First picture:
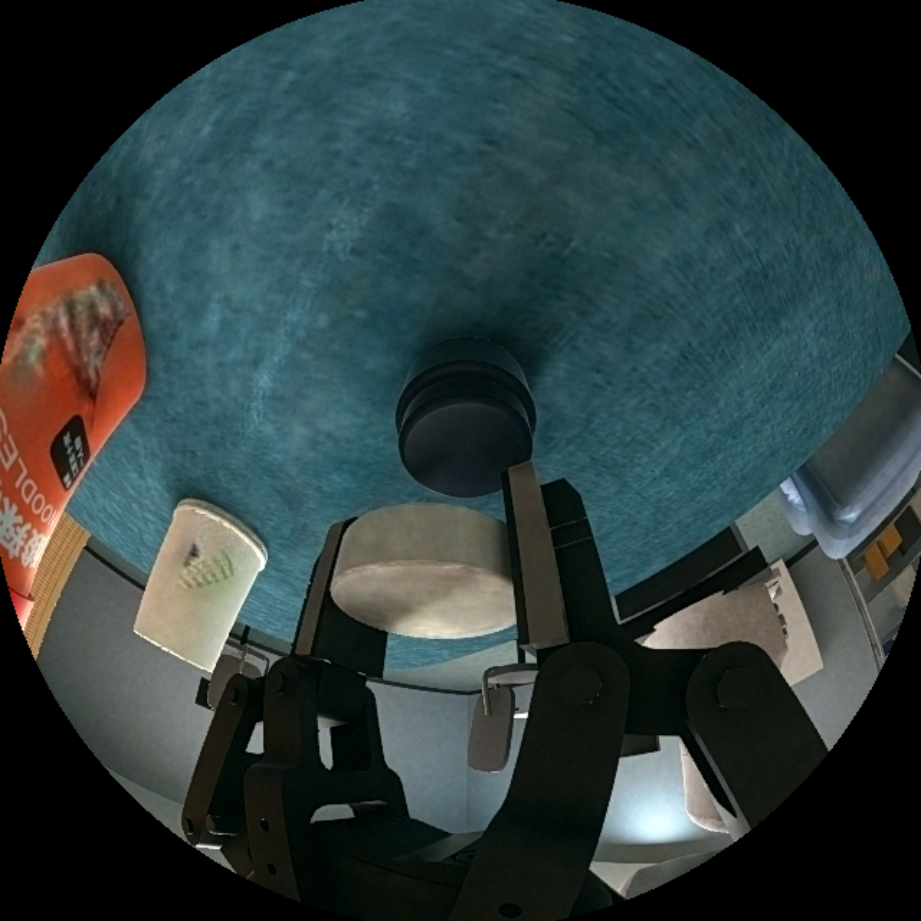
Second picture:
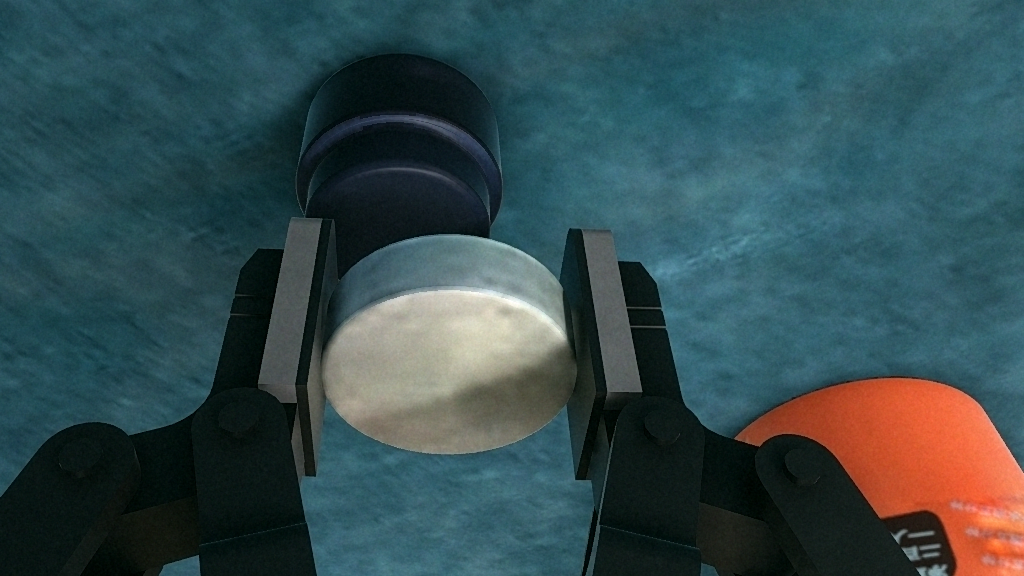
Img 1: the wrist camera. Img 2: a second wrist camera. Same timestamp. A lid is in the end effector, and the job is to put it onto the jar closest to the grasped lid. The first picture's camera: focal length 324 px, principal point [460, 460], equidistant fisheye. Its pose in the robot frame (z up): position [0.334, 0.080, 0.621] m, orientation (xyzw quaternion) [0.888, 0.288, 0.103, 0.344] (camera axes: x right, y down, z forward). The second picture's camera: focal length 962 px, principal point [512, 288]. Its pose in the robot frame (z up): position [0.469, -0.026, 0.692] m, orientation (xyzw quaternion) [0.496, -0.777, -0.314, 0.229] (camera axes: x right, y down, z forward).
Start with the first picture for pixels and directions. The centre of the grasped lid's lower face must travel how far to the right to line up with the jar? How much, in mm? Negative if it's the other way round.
+6.3

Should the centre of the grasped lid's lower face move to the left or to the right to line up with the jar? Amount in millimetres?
Right, 6.3 mm

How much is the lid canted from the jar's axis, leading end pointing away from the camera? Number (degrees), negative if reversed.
-1

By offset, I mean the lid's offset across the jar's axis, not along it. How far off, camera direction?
8.4 mm too far from the camera.

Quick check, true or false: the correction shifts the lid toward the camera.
True

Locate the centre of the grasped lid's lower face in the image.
[433, 559]

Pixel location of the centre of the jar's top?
[465, 456]

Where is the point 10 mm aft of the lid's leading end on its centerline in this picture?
[431, 601]

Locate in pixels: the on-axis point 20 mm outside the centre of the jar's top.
[465, 520]

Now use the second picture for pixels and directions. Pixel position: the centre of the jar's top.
[397, 238]

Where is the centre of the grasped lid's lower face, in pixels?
[449, 322]

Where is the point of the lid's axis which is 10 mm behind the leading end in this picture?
[449, 369]

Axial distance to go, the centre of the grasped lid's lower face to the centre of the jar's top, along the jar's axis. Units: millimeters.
24.9 mm

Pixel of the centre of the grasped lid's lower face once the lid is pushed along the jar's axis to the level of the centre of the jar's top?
[449, 222]

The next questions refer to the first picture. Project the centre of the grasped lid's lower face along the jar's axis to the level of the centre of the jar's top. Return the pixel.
[440, 478]

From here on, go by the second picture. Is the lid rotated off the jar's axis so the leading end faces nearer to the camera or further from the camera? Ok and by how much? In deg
Further, 1°
